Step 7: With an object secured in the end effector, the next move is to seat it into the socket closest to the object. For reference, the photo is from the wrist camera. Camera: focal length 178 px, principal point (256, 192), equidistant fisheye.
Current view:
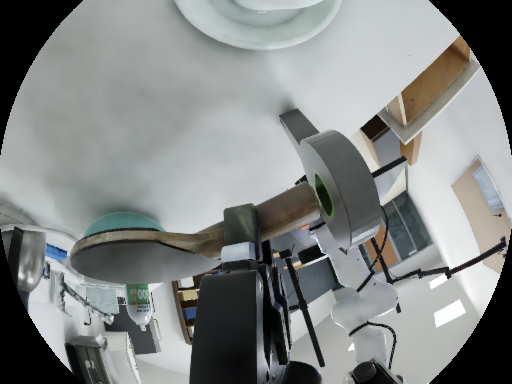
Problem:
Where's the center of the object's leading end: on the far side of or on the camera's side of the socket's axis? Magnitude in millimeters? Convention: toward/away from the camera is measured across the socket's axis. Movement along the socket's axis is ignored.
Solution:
Can't tell exactly from this view: probably between 4.0 mm to the camera's side and 11.0 mm to the far side. I'd look again from closer, or from another side.
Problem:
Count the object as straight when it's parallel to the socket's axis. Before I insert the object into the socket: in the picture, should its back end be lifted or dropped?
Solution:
Lifted
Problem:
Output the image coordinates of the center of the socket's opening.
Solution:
(322, 195)
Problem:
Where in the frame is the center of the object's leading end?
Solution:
(313, 199)
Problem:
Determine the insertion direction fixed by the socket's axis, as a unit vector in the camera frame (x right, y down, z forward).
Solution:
[0.91, -0.38, -0.13]
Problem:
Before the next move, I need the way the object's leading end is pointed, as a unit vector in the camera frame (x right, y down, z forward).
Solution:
[0.91, -0.41, -0.10]
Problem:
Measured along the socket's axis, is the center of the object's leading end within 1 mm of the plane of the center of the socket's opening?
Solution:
no
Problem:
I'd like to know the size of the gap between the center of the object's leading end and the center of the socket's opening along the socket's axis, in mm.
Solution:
6.3 mm
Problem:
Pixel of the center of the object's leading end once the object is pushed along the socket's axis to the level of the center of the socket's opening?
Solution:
(321, 196)
